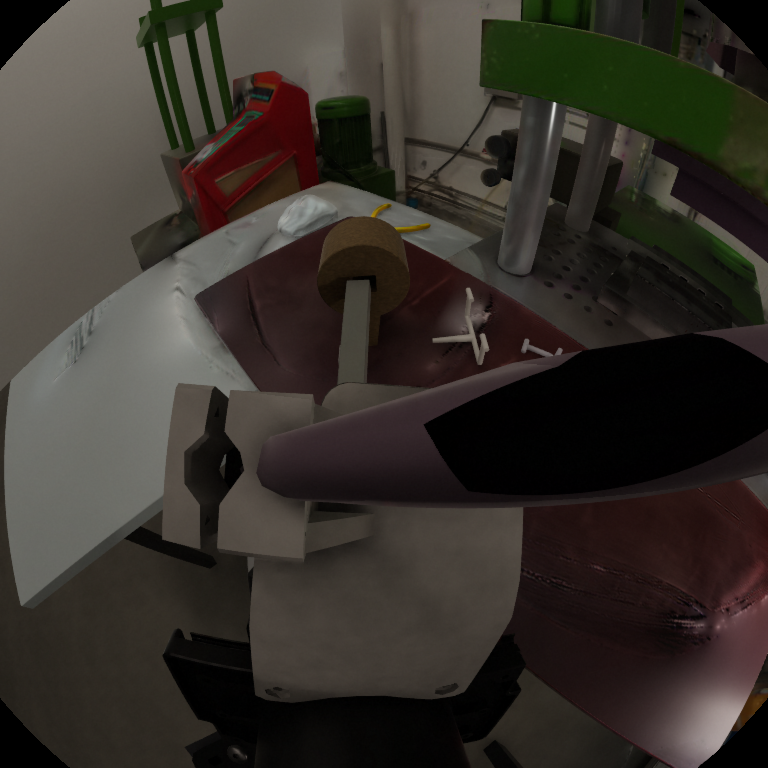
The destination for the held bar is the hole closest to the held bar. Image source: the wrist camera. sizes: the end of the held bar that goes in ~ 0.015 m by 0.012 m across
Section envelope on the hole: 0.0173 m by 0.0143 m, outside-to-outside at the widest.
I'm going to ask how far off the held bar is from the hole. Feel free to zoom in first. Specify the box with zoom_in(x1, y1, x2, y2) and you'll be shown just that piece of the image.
zoom_in(310, 260, 410, 360)
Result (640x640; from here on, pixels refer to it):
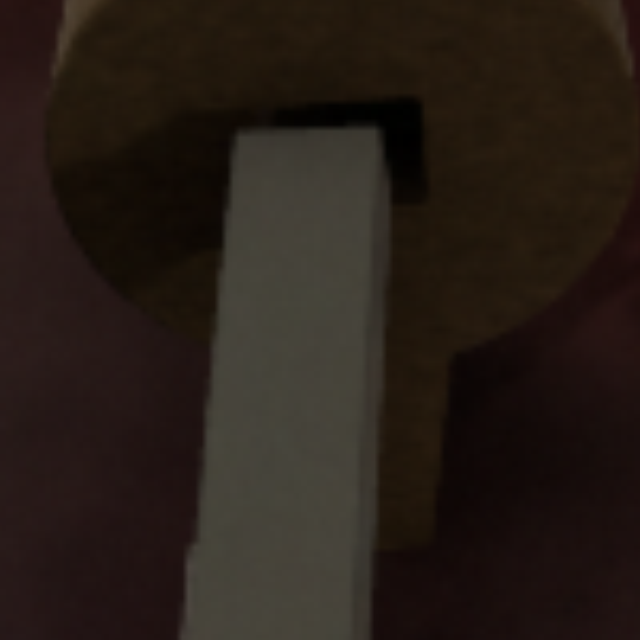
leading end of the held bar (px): [314, 162]
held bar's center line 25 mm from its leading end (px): [299, 361]
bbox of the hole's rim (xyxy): [254, 96, 428, 214]
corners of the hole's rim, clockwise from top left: [254, 108], [421, 96], [428, 203], [268, 214]
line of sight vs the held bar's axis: 51 degrees
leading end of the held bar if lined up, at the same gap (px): [343, 186]
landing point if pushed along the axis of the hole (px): [314, 132]
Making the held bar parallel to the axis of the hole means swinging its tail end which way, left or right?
right
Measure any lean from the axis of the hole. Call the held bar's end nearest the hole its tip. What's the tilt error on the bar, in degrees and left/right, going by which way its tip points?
3° right
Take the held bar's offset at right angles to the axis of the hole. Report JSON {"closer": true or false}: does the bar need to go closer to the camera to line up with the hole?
{"closer": false}
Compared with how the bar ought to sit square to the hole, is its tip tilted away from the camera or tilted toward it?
Toward it
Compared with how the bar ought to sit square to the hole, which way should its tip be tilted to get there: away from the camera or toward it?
Away from the camera
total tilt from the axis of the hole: 15 degrees
